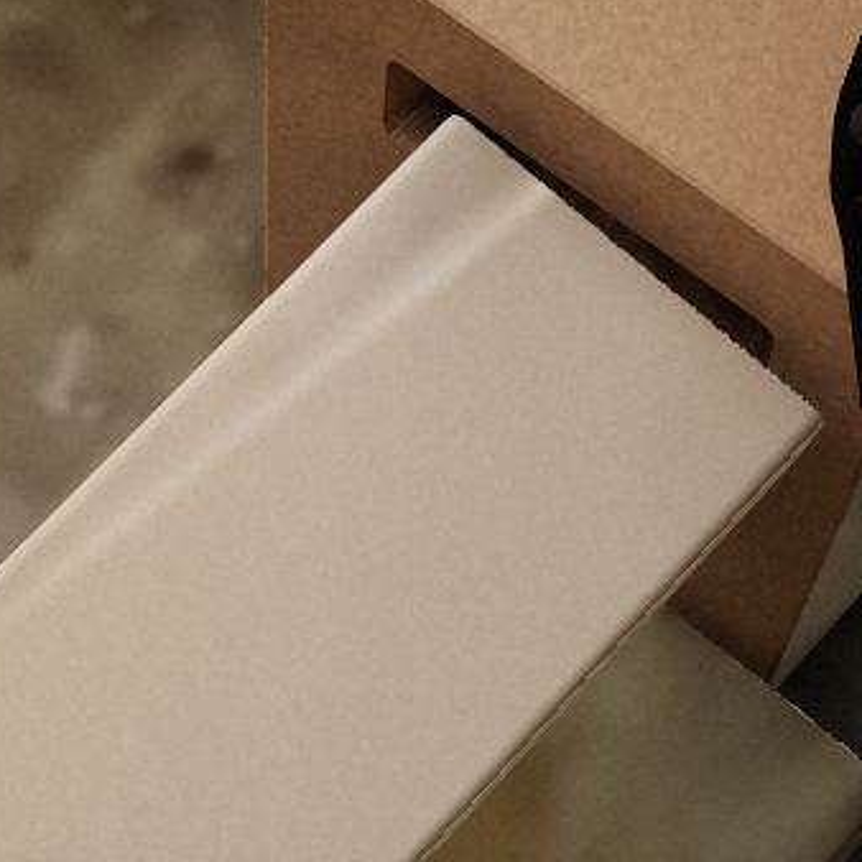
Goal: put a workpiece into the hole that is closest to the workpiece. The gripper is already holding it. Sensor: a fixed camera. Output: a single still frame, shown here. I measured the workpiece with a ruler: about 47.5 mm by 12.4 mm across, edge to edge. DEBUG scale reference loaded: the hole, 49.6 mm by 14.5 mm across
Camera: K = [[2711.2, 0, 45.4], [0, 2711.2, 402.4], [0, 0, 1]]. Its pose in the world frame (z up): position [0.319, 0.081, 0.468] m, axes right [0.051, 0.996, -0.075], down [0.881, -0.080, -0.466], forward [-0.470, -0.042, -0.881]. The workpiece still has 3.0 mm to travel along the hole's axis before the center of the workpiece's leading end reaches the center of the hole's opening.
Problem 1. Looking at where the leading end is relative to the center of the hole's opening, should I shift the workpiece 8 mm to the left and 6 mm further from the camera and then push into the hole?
Not yet. Swing the workpiece's back end 4° nearer to the camera, pivoting on its leading end. Turn it 8° anticlockwise, as seen from its back end. Then make that move, and push it straight in.

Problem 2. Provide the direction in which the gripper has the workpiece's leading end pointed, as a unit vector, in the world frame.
[-0.67, 0.74, 0.06]

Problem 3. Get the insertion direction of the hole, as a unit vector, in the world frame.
[-0.68, 0.73, 0.00]

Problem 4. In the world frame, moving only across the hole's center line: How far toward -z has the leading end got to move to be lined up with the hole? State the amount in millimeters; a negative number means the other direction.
3
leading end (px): [625, 283]
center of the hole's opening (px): [568, 227]
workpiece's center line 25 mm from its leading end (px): [460, 455]
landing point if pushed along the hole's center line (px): [644, 263]
